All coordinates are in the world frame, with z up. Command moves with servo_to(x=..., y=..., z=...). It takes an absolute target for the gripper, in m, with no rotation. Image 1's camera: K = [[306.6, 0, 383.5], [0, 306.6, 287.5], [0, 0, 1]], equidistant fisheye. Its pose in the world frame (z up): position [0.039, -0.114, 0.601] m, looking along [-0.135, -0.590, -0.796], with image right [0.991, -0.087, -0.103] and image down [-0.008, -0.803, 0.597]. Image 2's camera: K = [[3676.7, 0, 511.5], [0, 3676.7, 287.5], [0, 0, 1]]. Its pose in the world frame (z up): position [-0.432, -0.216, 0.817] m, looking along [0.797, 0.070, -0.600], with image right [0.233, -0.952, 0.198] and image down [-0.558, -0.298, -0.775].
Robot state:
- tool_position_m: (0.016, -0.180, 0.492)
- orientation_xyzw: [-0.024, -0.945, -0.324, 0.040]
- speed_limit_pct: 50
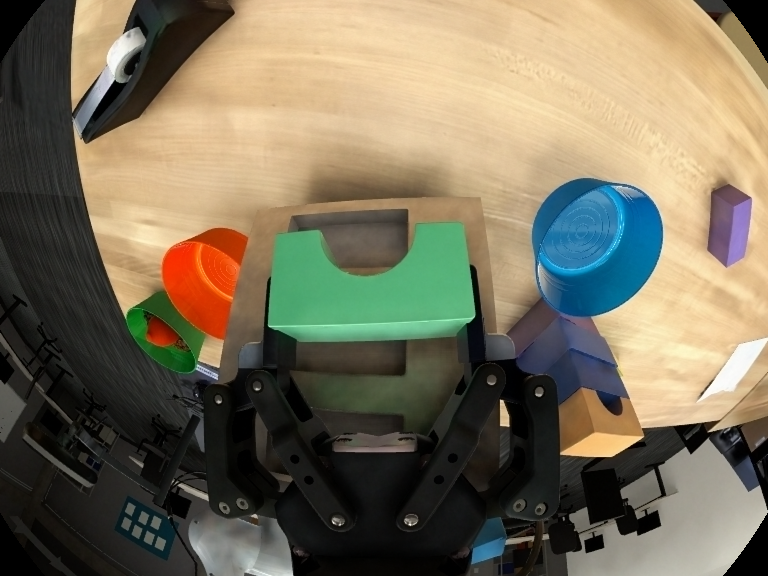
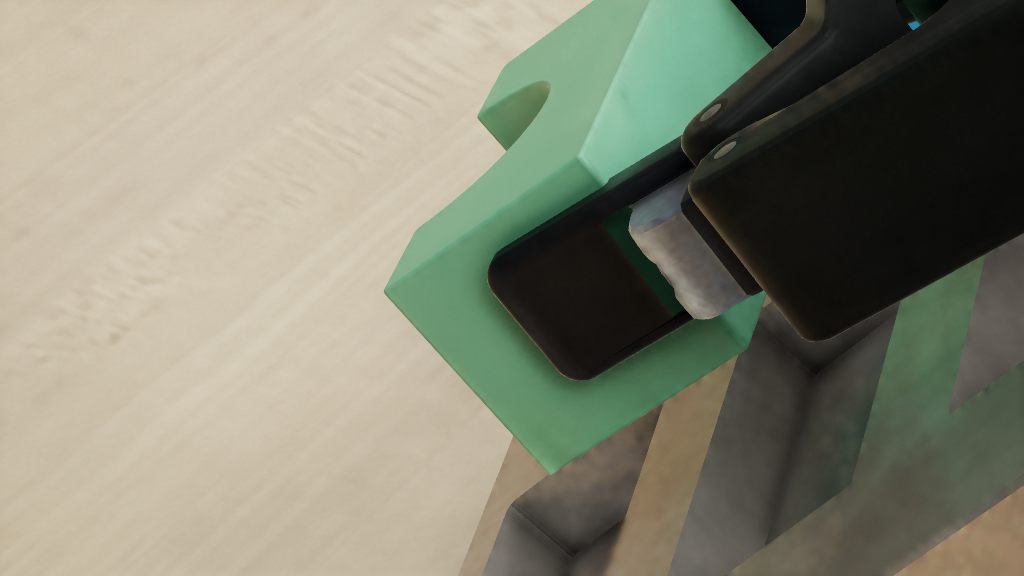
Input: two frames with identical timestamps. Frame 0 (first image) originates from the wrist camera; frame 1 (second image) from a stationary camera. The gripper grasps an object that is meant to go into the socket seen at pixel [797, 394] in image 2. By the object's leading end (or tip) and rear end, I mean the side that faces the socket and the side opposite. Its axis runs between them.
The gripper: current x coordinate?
0.016
